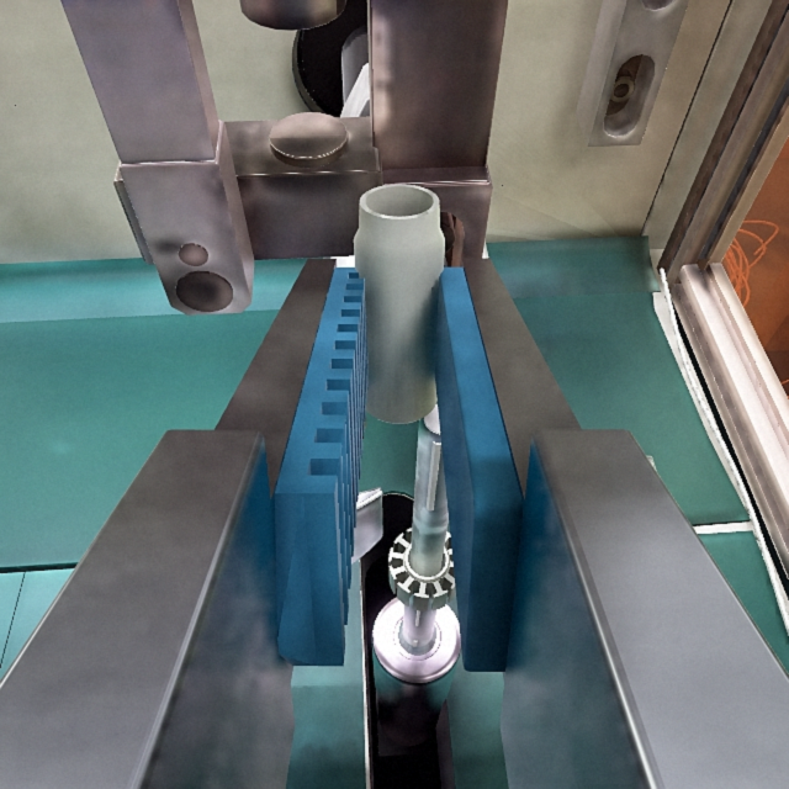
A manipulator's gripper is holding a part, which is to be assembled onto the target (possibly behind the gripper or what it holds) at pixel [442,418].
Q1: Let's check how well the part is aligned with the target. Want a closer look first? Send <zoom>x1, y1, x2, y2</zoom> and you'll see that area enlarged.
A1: <zoom>270, 210, 670, 610</zoom>
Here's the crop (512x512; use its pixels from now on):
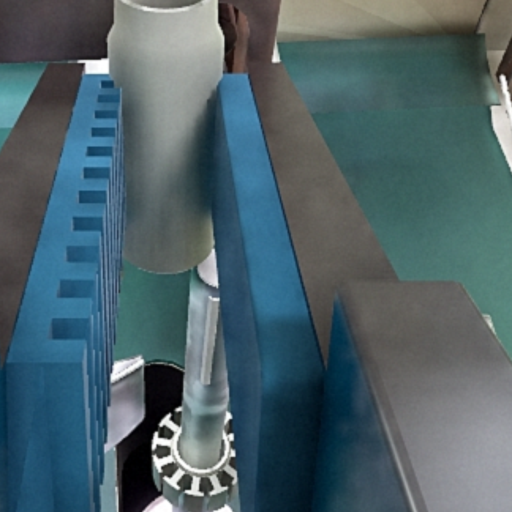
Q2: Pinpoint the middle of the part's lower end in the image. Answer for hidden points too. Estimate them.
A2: (165,243)
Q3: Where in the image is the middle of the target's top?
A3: (220,266)
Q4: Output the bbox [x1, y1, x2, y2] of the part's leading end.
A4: [116, 212, 214, 276]
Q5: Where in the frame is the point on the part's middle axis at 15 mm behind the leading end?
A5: (165,132)
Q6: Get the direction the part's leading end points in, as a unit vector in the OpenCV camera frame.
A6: [0.00, 0.76, 0.65]
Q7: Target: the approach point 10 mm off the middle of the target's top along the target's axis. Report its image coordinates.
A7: (226,219)
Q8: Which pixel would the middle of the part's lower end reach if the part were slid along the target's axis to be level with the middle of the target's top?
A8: (164,296)
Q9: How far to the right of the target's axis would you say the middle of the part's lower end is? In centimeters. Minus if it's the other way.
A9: -0.7
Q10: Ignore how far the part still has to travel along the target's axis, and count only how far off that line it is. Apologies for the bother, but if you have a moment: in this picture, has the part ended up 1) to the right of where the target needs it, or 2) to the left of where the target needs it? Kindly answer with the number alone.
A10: 2
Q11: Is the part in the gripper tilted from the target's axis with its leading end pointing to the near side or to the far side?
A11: Near side
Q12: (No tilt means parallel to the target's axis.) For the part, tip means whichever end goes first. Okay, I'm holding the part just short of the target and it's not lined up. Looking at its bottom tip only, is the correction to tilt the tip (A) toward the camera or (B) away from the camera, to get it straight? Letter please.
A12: B
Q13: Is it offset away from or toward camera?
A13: Toward
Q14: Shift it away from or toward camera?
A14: Away
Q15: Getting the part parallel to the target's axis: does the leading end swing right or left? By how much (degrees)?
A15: 1.7° left
